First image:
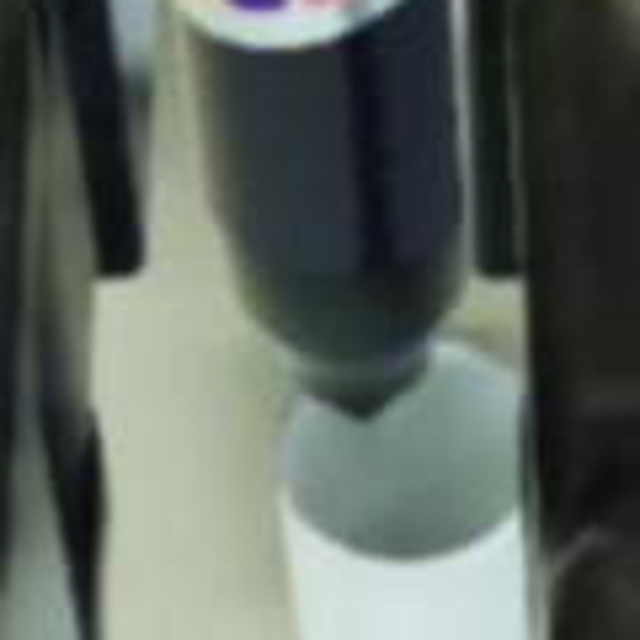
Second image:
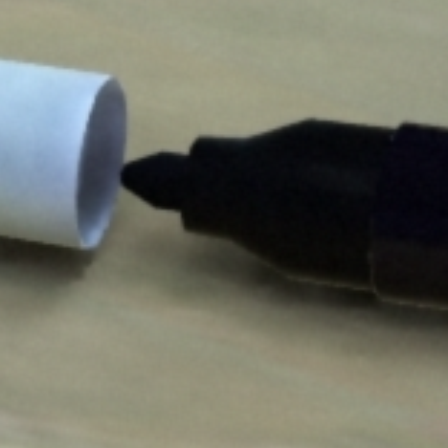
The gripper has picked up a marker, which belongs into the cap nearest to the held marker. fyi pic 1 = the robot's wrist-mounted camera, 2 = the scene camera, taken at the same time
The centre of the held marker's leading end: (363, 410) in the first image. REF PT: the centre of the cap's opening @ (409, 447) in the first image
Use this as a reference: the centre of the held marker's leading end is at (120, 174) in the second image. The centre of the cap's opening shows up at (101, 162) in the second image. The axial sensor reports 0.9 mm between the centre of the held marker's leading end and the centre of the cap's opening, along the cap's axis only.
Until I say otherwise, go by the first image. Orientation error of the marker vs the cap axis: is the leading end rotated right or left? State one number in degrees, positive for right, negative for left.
-1
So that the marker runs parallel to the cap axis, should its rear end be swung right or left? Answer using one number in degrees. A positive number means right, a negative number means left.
-1
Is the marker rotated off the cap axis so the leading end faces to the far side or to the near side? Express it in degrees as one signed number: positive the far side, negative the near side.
+1
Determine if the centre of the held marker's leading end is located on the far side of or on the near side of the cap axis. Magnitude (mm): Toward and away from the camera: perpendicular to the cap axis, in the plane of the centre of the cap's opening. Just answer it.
far side, 2.0 mm
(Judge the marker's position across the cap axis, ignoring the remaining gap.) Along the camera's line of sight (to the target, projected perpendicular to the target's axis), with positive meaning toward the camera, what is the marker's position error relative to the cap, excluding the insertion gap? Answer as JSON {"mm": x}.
{"mm": -2.0}
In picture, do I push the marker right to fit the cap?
Yes
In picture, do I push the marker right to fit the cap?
Yes
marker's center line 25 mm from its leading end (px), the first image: (341, 130)
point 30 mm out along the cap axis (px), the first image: (381, 96)
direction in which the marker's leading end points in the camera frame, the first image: [-0.01, 0.68, 0.73]
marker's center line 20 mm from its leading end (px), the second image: (354, 206)
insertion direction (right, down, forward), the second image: [-0.97, -0.15, 0.22]
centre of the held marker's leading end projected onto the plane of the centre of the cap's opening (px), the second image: (109, 172)
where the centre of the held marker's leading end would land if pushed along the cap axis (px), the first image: (364, 420)
